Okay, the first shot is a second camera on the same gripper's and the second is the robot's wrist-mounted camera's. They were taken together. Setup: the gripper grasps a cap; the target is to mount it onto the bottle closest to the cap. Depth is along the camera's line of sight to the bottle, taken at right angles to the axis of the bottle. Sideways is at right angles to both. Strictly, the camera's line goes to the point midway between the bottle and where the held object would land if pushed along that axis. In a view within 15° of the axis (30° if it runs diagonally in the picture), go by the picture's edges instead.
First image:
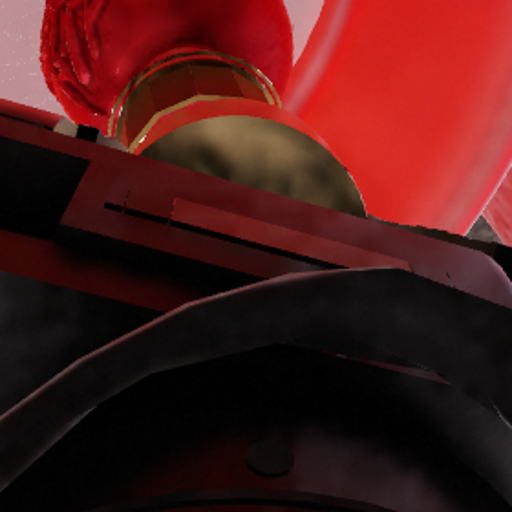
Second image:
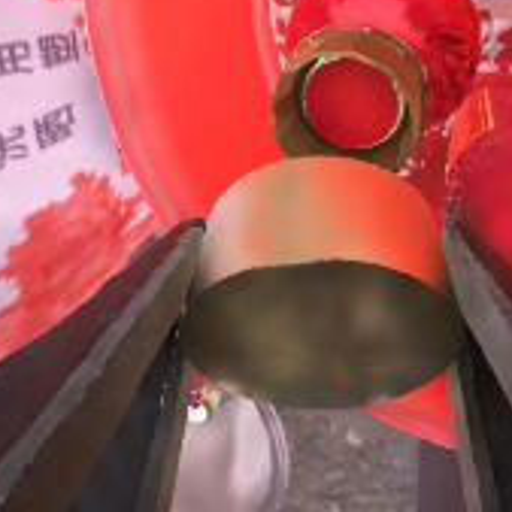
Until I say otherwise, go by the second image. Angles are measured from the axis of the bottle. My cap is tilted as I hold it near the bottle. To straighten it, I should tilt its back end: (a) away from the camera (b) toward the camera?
b
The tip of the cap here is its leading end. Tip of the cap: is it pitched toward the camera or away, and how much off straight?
Toward, 9°
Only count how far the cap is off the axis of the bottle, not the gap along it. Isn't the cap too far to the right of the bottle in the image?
Yes
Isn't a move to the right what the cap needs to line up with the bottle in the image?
No
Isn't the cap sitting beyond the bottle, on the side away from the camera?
Yes
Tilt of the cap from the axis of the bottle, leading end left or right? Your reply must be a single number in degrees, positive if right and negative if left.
-18
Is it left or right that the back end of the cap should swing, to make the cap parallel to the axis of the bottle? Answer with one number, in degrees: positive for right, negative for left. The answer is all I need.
-18
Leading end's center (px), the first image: [233, 212]
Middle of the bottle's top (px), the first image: [209, 170]
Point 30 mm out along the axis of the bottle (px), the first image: [230, 240]
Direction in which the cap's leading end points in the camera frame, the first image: [-0.07, -0.19, 0.98]
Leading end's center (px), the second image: [321, 238]
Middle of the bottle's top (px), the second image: [341, 123]
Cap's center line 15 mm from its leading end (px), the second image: [321, 307]
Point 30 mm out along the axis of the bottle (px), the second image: [312, 180]
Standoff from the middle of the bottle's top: 35.3 mm
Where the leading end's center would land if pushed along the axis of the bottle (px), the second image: [352, 158]
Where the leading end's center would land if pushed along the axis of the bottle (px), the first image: [206, 131]
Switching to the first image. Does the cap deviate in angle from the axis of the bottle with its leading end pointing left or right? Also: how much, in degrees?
4° right
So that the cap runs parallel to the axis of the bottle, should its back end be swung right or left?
Right
